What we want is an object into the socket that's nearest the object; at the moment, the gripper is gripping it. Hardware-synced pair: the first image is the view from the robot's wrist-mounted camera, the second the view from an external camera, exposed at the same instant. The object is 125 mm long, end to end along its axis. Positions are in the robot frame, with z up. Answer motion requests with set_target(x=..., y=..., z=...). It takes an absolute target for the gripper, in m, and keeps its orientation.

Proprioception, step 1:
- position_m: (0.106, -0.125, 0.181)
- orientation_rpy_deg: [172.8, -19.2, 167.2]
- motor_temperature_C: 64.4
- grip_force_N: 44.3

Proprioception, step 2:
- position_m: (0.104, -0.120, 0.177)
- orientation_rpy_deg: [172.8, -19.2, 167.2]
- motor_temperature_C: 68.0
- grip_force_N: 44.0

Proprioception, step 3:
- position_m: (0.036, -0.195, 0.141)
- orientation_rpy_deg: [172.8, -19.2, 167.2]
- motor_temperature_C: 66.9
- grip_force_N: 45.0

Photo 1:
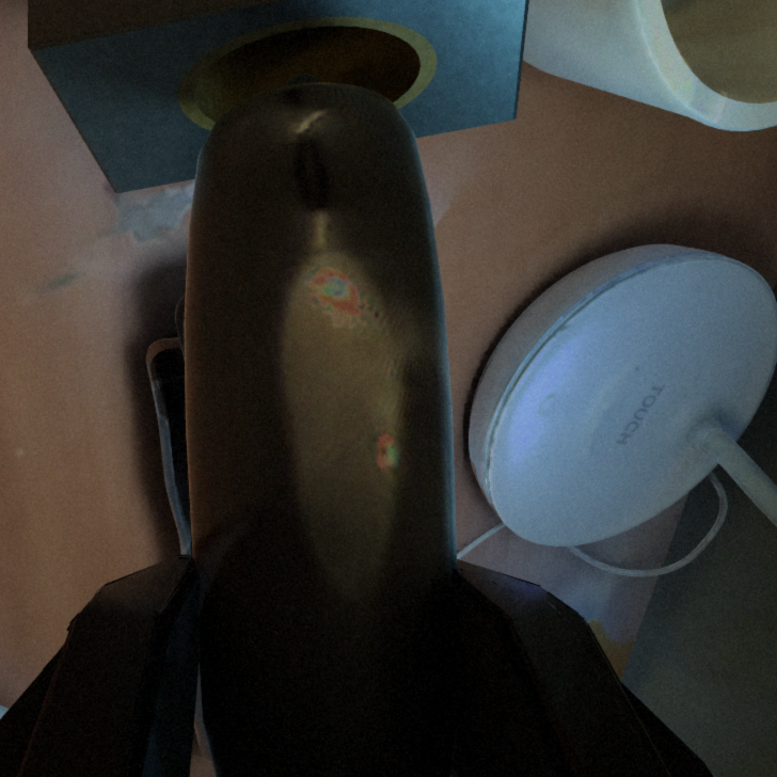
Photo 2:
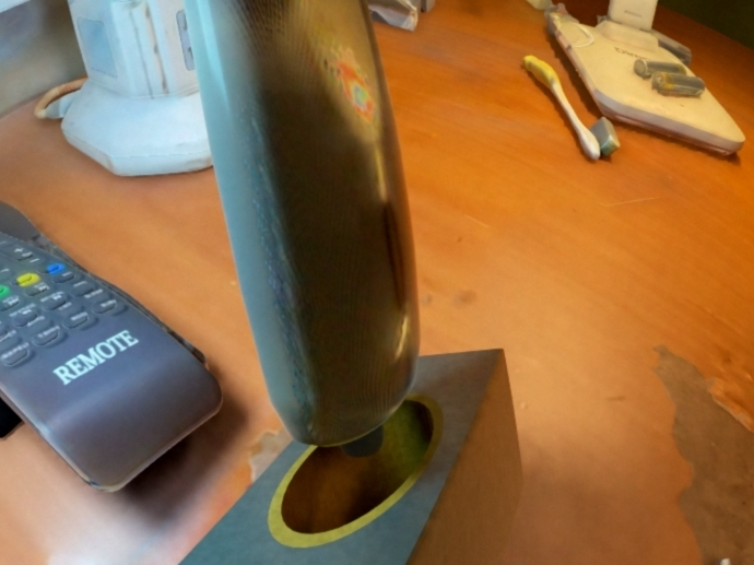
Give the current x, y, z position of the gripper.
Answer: (0.036, -0.195, 0.141)
